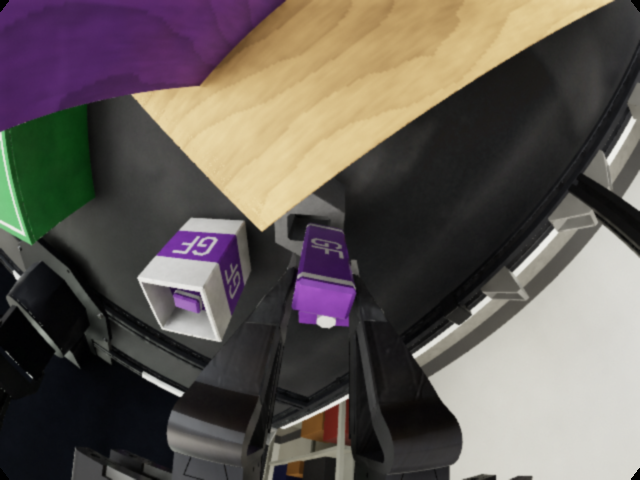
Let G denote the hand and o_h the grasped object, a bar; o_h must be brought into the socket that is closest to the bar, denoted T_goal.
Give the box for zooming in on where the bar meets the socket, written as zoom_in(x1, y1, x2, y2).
zoom_in(230, 160, 420, 350)
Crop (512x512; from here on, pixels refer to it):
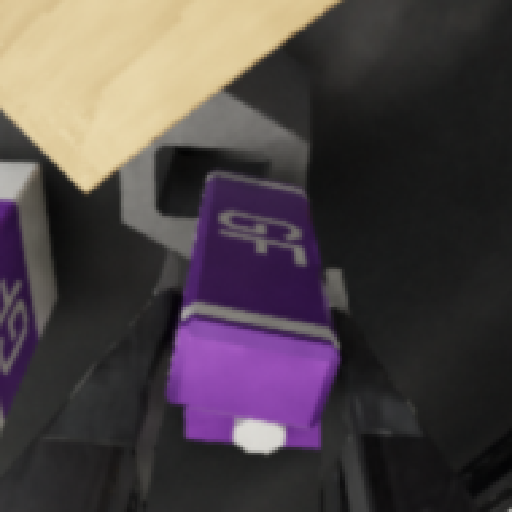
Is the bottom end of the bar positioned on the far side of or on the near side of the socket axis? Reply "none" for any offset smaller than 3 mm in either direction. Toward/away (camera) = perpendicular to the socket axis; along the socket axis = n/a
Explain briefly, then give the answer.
Leading end at (251, 205), socket at (211, 185)
Gap along the axis ≈ 8.2 mm
Pushed straight in, it lands at (254, 185)
Its miss has a component of 7.1 px to the near side
Scale that way ≈ 4.09 px/mm
Offset = 7.1 / 4.09 = 1.7 mm
So: none
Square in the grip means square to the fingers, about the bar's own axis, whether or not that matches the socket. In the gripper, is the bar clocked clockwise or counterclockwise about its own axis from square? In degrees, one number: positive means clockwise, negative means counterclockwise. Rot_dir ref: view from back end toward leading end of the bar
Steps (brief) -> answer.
Across its leading end, its midline runs from (203, 195) to (299, 215)
Square in the fingers, that would run from (202, 200) to (301, 209)
So it's rolled about 7° clockwise
So: 7
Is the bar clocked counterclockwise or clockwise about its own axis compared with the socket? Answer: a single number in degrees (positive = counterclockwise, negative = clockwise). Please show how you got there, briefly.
Across its leading end, its midline runs from (203, 195) to (299, 215)
Matched to the socket, that would run from (202, 202) to (301, 207)
So it's rolled about 9° clockwise
So: -9
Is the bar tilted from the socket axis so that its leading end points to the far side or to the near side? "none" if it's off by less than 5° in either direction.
far side
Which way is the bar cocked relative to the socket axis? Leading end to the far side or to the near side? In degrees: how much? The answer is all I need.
12° to the far side
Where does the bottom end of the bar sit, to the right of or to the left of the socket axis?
right
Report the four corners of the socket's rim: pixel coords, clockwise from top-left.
(153, 144), (271, 152), (266, 224), (155, 215)
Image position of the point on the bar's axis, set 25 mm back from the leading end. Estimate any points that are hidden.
(251, 255)
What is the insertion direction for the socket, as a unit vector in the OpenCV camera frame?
[0.07, -0.53, 0.85]
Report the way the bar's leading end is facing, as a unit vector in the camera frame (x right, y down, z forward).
[0.01, -0.35, 0.94]
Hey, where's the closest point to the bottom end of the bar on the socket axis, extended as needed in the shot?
(207, 204)
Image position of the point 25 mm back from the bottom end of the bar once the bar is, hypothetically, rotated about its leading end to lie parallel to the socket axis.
(242, 279)
